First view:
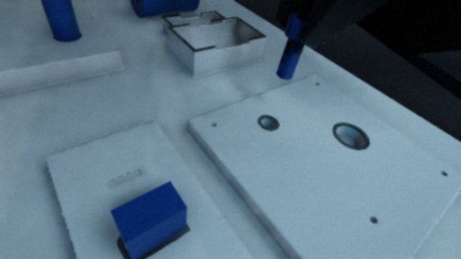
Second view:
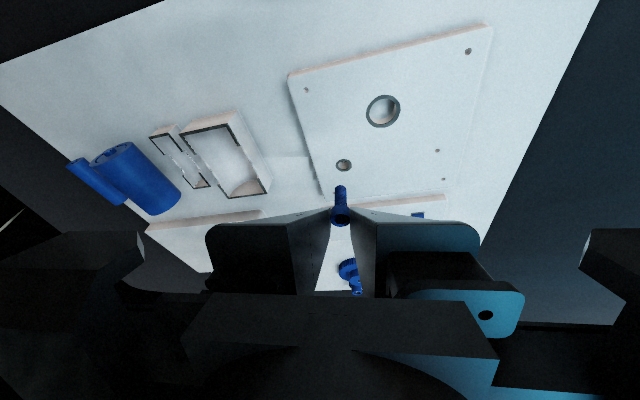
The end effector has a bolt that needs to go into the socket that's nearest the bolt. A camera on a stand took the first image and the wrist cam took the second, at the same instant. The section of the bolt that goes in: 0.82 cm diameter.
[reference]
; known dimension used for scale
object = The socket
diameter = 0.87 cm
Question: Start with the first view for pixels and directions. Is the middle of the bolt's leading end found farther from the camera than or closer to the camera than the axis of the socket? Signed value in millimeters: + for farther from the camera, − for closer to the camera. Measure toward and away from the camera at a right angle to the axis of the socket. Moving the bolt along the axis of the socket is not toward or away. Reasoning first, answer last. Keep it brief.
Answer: The first view: leading end at x=284, y=75, socket at x=268, y=122
The second view: leading end at x=340, y=189, socket at x=343, y=165
Let g be the gap along the axis, d the offset away from the first view's camera, and s the offset to the right in the first view
s ≈ -0.4 mm
In the first view it looks 24.7 mm out along the axis: 0.76 g + 0.65 d = 24.7
In the second view it looks 16.5 mm out along the axis: 0.6 g - 0.58 d - 0.55 s = 16.5
Solving: g = 30.0 mm, d = 2.9 mm
Answer: +2.9
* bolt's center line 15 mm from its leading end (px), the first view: x=293, y=47
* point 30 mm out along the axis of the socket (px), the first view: x=283, y=78
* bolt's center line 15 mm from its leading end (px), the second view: x=340, y=204
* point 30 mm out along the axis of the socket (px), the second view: x=344, y=191
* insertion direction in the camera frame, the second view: [0.07, -0.72, 0.69]
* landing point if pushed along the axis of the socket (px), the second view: x=340, y=163
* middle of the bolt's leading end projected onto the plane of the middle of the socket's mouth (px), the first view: x=268, y=119
